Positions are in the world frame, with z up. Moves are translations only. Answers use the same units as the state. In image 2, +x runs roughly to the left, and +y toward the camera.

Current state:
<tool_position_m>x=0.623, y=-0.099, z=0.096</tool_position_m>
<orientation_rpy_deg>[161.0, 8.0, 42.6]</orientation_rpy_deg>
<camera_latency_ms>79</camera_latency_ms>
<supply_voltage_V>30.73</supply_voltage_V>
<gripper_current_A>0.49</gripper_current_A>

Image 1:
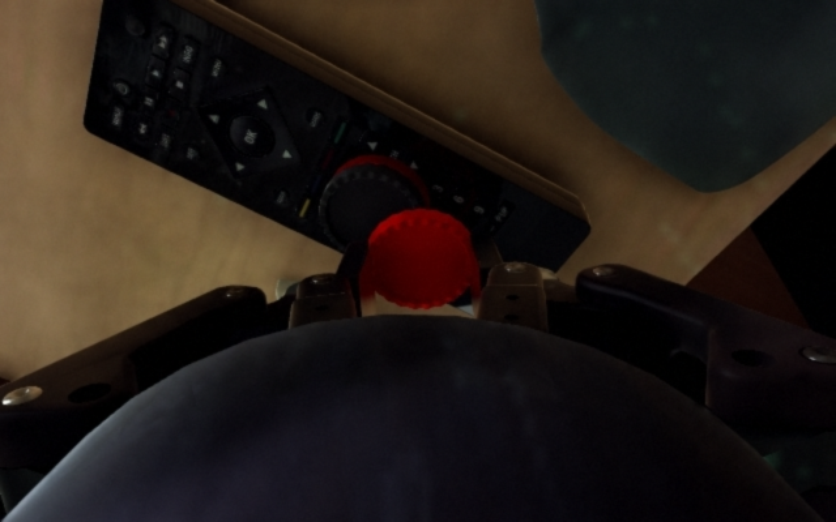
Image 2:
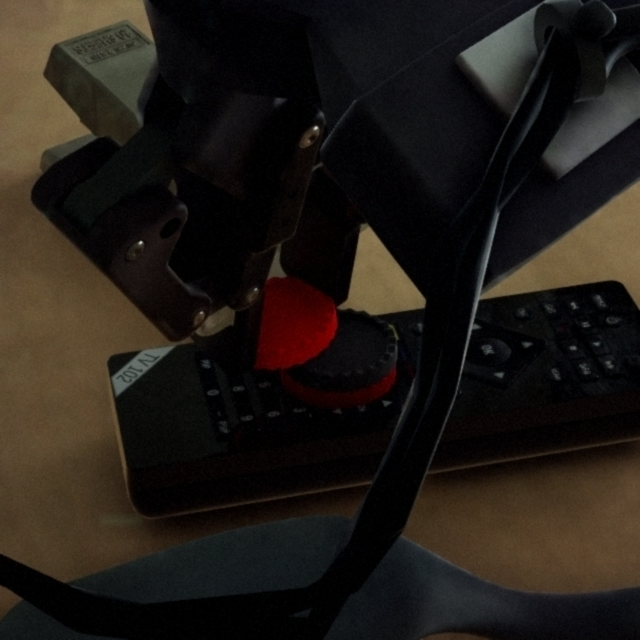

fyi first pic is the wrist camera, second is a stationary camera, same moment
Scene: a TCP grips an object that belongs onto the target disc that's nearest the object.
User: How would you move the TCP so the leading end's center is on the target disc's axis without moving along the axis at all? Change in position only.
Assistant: x=-0.016, y=-0.006, z=0.000
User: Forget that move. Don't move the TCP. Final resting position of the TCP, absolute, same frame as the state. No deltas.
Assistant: x=0.623, y=-0.099, z=0.096
